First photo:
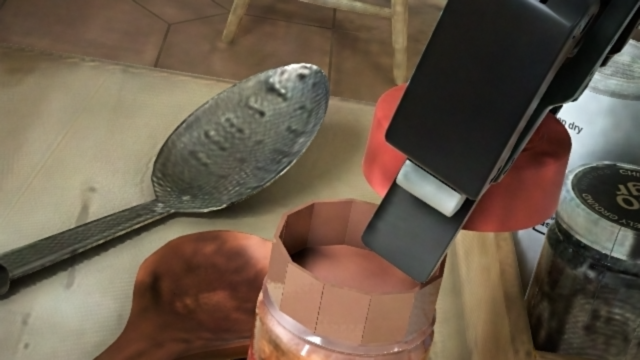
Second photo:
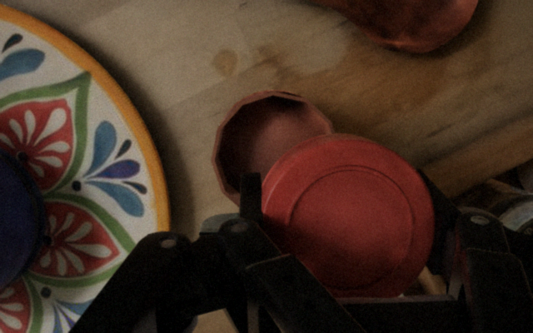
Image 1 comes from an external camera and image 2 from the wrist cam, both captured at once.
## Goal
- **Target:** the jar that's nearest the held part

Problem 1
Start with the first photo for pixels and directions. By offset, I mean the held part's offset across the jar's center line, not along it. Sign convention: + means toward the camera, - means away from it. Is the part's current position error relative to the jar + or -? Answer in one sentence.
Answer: The error is -.
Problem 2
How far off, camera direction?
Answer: 13.7 mm too far from the camera.
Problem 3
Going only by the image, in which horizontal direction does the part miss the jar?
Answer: Rightward
